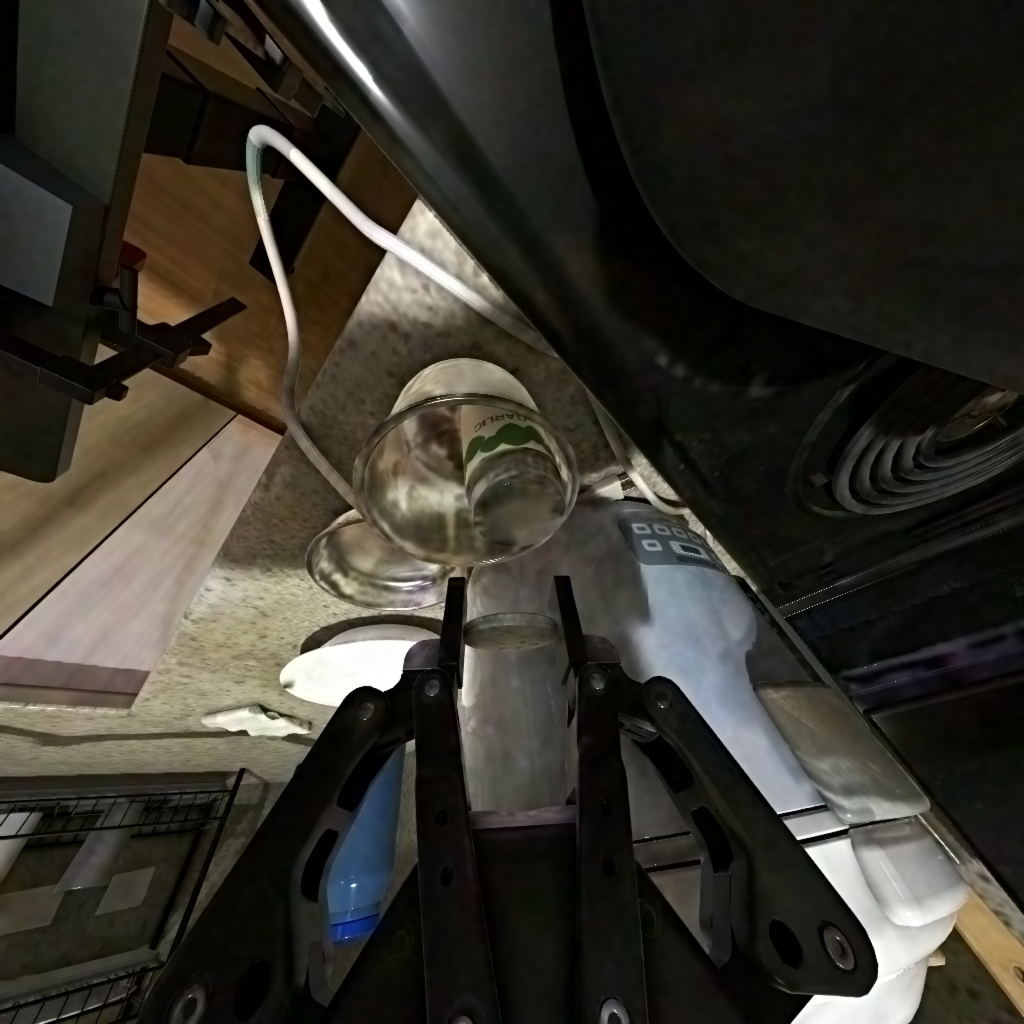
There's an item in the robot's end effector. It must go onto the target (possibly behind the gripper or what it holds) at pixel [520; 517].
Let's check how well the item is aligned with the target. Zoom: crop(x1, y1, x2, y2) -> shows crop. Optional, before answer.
crop(350, 470, 620, 740)
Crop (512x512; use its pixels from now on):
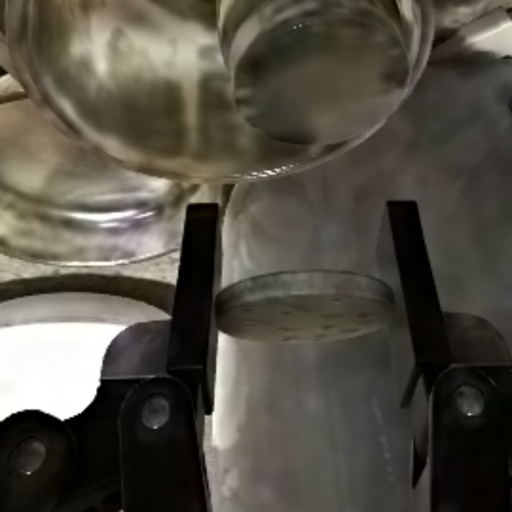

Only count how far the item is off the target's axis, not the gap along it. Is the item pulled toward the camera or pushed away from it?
pushed

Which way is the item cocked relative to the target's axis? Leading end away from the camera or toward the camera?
Toward

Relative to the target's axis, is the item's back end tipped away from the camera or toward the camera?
Away

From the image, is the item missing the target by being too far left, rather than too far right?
Yes

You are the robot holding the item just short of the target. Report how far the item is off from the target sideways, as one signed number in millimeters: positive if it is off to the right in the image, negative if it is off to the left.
-11.6 mm

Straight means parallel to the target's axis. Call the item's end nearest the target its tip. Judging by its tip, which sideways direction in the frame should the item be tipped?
Left

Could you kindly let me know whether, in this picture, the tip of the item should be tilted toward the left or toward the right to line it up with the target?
The tip should be tilted toward the left.

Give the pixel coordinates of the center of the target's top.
(322, 90)

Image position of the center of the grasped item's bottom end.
(303, 298)

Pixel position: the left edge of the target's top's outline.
(233, 105)

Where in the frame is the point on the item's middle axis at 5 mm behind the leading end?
(304, 322)

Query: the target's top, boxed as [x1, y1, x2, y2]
[233, 19, 411, 147]

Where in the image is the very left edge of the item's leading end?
(214, 304)

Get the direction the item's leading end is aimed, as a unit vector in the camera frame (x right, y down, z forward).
[-0.05, -0.80, 0.59]

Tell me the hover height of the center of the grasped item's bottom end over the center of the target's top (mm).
34.5 mm

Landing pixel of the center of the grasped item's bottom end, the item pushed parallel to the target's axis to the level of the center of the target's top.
(287, 170)

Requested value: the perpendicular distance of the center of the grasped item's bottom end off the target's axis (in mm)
29.4 mm
